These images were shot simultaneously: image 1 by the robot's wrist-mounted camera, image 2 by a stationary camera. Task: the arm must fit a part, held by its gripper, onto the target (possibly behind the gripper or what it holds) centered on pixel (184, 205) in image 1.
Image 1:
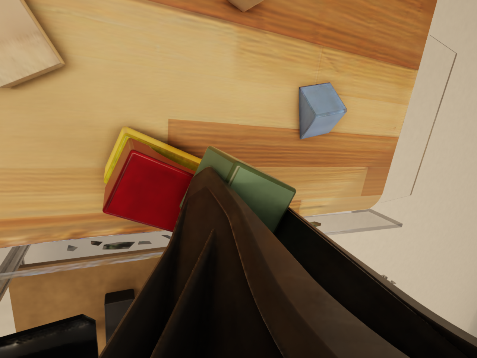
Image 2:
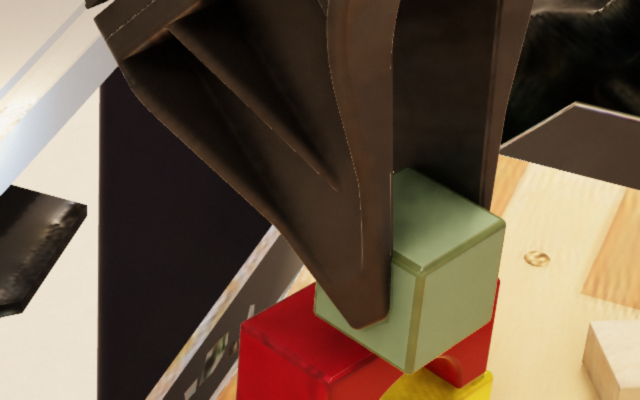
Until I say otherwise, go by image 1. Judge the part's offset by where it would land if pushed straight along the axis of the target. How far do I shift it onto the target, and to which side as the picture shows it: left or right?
15 mm to the left
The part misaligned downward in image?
No
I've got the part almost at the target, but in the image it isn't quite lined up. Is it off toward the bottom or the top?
top
